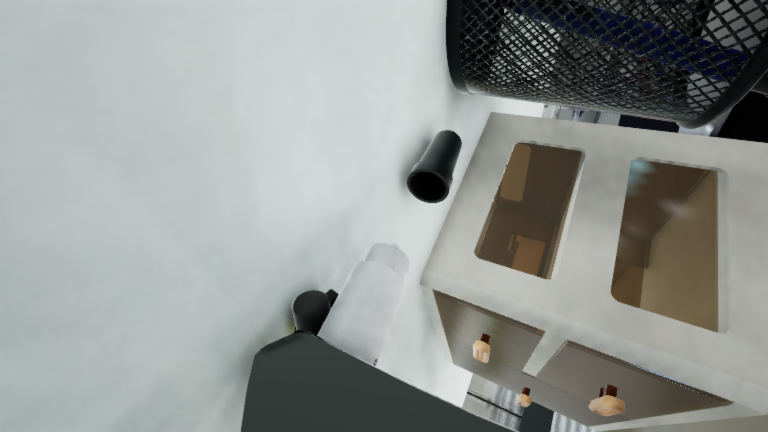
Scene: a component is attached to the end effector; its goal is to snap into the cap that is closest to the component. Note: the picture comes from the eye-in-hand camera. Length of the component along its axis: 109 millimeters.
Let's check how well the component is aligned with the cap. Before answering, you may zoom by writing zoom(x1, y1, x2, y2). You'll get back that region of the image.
zoom(240, 90, 550, 400)
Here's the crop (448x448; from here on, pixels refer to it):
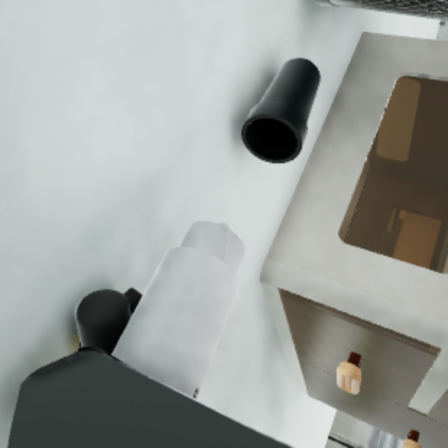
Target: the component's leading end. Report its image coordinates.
(224, 224)
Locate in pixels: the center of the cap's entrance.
(271, 139)
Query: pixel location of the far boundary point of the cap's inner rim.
(263, 157)
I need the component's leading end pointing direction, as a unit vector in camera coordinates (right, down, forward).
[0.36, -0.68, 0.64]
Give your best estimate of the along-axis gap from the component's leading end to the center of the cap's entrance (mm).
34.2
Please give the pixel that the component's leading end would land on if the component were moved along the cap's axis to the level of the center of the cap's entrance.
(270, 125)
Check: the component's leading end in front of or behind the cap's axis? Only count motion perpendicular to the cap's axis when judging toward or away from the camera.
in front
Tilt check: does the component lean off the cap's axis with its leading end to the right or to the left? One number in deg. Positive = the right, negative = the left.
-1
